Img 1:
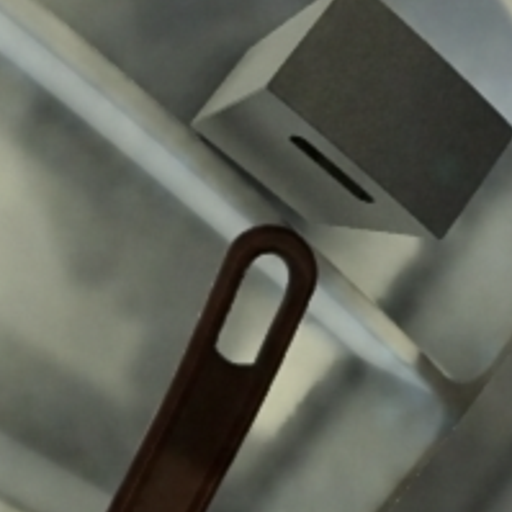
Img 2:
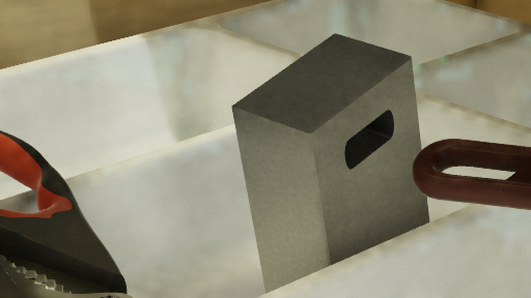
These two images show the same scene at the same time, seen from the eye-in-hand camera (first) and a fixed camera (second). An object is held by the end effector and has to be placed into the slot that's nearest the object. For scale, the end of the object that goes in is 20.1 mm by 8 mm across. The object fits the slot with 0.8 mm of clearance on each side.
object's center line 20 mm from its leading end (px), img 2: (483, 173)
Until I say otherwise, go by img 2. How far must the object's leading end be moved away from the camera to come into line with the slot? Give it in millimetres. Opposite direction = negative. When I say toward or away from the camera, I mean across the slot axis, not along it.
-4.2
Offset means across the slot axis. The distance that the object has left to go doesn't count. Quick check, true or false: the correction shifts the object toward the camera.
True
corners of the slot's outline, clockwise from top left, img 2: (342, 144), (392, 106), (395, 134), (347, 173)
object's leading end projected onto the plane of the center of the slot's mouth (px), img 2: (375, 150)
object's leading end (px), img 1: (289, 228)
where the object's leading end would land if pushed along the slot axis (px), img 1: (330, 174)
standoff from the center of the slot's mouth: 14.2 mm
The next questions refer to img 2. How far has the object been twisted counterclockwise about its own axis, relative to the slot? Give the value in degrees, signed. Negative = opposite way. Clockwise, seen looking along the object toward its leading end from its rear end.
5
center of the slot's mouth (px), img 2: (369, 139)
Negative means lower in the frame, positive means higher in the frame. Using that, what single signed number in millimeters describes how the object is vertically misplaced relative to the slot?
-2.4 mm
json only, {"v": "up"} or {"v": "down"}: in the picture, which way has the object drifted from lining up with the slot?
{"v": "down"}
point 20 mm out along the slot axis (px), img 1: (273, 247)
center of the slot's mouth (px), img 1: (332, 169)
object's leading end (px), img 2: (415, 164)
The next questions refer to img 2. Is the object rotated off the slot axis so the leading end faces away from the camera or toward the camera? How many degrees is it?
toward, 7°
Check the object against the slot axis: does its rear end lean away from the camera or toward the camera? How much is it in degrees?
away, 7°
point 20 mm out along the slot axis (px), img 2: (427, 159)
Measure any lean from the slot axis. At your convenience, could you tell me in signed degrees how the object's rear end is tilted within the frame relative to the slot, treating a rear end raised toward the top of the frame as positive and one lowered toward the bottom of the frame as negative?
+11°
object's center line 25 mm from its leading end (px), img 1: (238, 339)
